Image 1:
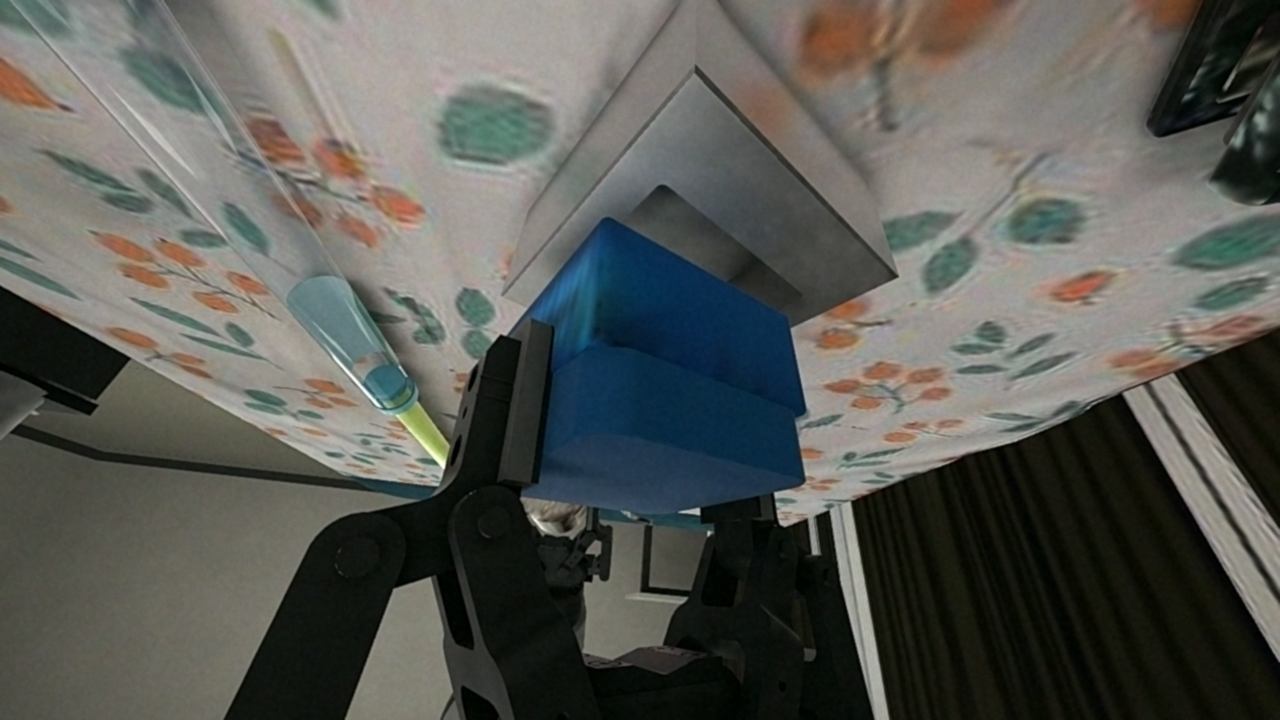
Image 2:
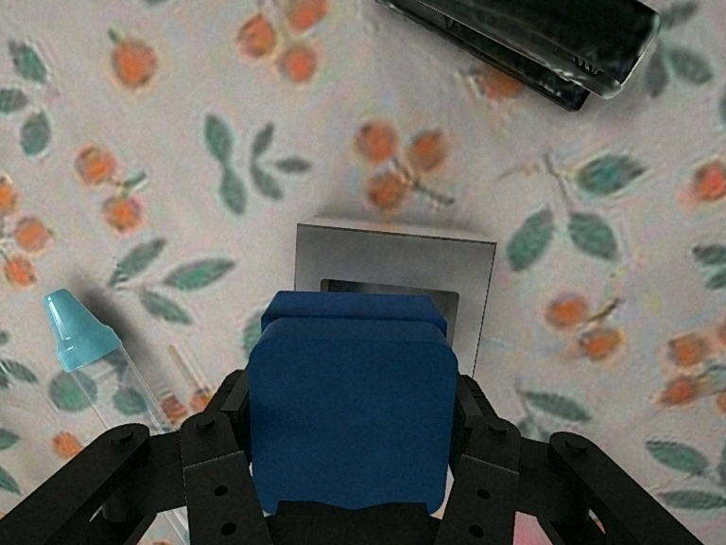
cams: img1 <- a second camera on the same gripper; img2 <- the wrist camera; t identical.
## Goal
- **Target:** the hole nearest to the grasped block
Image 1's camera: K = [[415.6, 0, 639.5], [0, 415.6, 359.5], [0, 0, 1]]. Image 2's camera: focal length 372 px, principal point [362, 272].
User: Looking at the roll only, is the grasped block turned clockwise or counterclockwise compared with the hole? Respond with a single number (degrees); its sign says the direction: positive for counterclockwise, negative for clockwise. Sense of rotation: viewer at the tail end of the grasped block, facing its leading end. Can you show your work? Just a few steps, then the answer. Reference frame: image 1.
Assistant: Across its leading end, its midline runs from [543, 285] to [714, 357]
Matched to the hole, that would run from [546, 282] to [710, 359]
So it's rolled about 3° counterclockwise
Answer: 3
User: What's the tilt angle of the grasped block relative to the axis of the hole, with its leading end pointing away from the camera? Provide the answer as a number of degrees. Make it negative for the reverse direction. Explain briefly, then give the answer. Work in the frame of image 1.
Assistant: Leading end at [639, 326]
30 mm back along its center line: [638, 417]
If it were straight, that would be at [630, 415]
The difference has a component of 1.4 px away from the camera
At about 1.48 px/mm, that's 1.4 / 1.48 = 0.9 mm
Its tail end leans asin(0.9 / 30) = 2° that way, so its leading end points towards the camera
Answer: -2
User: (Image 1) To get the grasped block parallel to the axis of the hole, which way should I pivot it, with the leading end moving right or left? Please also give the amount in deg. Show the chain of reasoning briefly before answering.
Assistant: Leading end at [639, 326]
30 mm back along its center line: [638, 417]
If it were straight, that would be at [630, 415]
The difference has a component of 7.4 px right
At about 3.66 px/mm, that's 7.4 / 3.66 = 2.0 mm
Its tail end leans asin(2.0 / 30) = 4° that way, so its leading end points left
Answer: right, 4 degrees
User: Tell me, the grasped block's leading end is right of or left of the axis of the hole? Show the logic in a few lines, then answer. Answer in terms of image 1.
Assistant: Leading end at [639, 326], hole at [670, 296]
Gap along the axis ≈ 21.3 mm
Pushed straight in, it lands at [644, 274]
Its miss has a component of 27.8 px left
Scale that way ≈ 2.89 px/mm
Offset = 27.8 / 2.89 = 9.6 mm
Answer: left
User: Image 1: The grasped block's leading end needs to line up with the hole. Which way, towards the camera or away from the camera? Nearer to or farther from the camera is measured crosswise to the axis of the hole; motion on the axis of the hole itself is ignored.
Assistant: away
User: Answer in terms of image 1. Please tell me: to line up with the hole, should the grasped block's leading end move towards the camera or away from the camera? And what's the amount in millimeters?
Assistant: away, 10.2 mm
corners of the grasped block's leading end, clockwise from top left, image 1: [605, 210], [790, 314], [658, 388], [502, 336]
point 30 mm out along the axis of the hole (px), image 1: [667, 369]
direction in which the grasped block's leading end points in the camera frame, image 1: [0.01, -0.87, 0.49]
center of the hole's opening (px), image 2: [383, 348]
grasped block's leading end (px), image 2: [352, 361]
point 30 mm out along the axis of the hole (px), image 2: [383, 380]
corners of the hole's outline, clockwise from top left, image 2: [320, 277], [461, 291], [441, 414], [313, 400]
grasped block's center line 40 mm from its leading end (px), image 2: [350, 417]
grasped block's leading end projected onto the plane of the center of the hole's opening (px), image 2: [355, 341]
